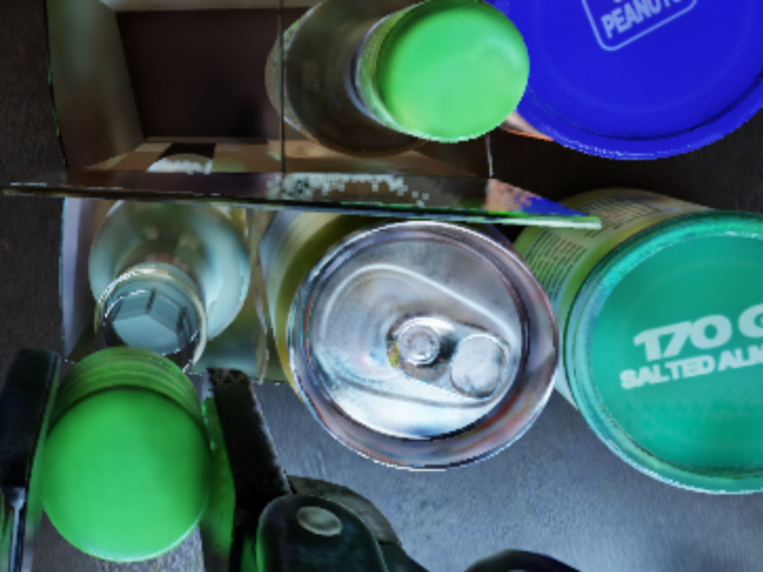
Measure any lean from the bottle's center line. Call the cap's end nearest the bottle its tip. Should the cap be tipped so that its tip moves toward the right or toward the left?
Its tip should move toward the right.

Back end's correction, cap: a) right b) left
b

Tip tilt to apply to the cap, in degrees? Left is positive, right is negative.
-7°

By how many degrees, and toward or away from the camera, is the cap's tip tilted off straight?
7 degrees, away from the camera.

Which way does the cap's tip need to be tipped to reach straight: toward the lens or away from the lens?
Toward the lens, by 7°.

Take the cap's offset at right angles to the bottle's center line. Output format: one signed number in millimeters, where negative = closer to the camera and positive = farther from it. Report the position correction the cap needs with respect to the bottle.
-2.1

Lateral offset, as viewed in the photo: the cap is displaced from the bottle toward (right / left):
Right

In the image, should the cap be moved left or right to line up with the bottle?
Left
